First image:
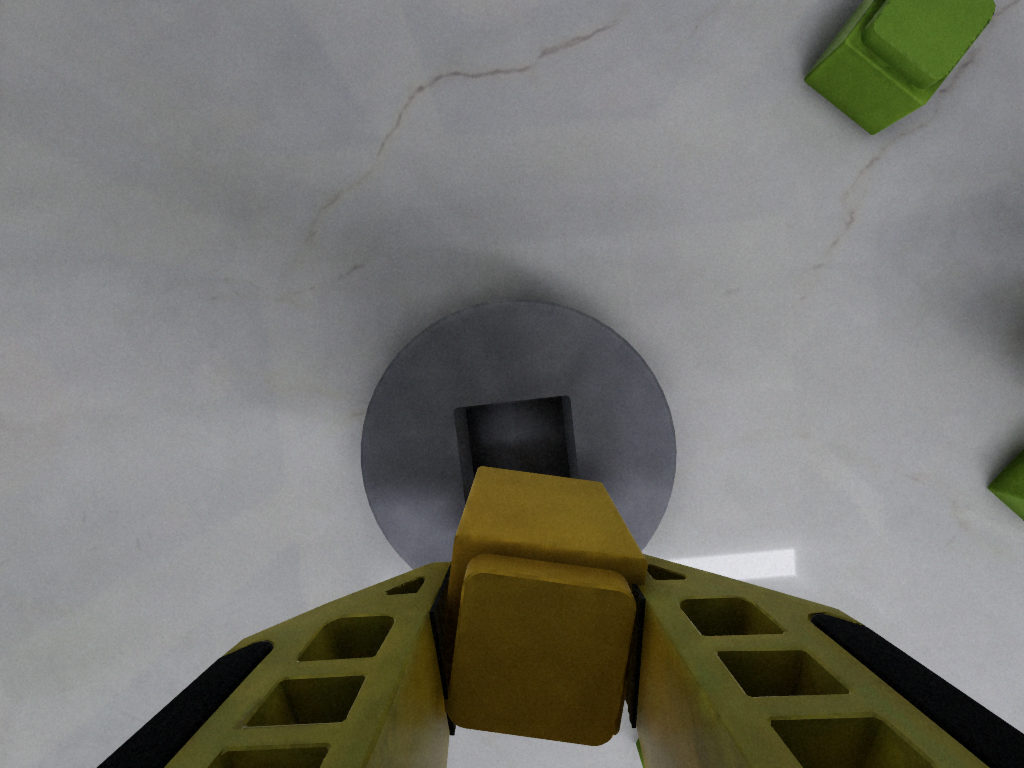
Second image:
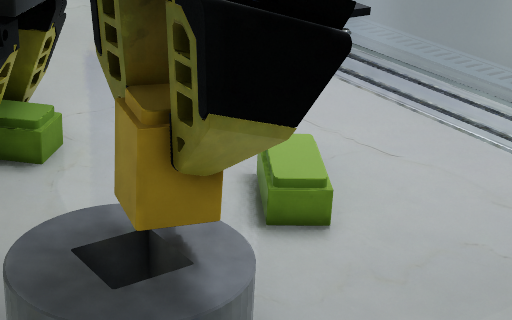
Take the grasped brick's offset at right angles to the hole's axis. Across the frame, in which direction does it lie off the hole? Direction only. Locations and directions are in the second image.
right
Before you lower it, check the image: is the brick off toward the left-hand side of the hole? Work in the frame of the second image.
No
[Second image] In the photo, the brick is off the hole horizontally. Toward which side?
The right side
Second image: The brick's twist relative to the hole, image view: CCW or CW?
CW
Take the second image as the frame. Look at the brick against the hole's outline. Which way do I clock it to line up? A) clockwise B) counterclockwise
B
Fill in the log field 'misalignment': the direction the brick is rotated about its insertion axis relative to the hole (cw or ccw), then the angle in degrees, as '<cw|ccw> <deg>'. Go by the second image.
cw 14
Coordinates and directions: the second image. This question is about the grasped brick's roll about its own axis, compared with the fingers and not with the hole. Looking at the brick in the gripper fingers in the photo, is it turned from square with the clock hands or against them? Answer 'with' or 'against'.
with
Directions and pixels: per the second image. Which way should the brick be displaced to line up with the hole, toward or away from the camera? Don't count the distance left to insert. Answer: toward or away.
toward
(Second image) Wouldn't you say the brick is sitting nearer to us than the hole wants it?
No
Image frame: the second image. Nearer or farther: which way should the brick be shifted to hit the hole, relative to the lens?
Nearer
